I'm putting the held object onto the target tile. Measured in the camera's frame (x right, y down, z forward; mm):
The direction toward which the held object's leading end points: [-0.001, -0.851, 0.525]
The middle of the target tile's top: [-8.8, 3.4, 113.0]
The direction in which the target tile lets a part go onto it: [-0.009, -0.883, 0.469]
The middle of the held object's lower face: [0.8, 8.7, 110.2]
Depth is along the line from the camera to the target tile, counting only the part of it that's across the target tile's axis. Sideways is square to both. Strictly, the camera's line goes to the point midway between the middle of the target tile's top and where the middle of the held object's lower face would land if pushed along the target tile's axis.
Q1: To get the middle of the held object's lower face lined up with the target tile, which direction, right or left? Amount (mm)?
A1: left, 9.5 mm
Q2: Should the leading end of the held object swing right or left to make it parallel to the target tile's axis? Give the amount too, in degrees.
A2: left, 1 degree
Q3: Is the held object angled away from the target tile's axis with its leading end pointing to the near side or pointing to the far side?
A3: far side
